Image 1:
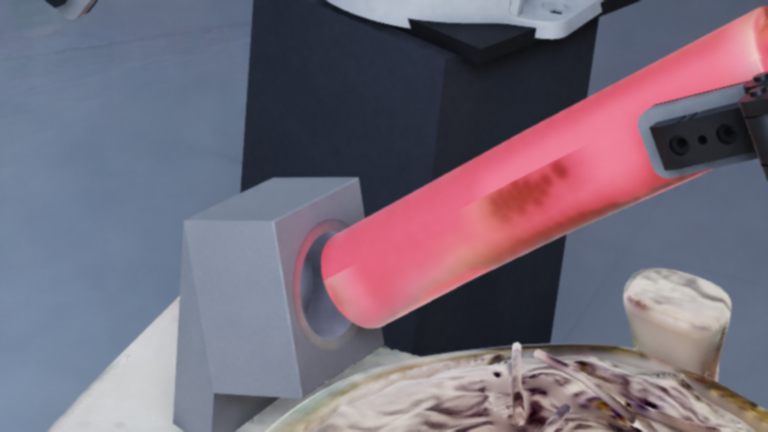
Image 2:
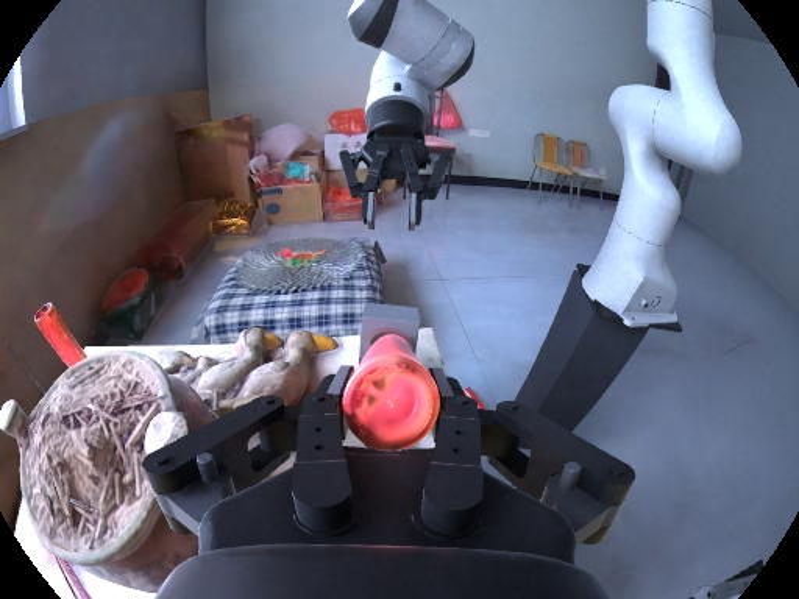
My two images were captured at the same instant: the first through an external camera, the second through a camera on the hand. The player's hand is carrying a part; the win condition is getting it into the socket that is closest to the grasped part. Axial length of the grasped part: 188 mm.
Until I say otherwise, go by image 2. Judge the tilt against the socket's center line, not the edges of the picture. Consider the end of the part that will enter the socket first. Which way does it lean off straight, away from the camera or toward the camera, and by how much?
Away from the camera, 24°

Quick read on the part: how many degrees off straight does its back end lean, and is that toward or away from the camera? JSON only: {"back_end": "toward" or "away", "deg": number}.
{"back_end": "toward", "deg": 24}

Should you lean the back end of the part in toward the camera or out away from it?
away

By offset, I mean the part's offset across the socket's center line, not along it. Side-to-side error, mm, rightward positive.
3.8 mm

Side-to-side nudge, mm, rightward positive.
-3.8 mm
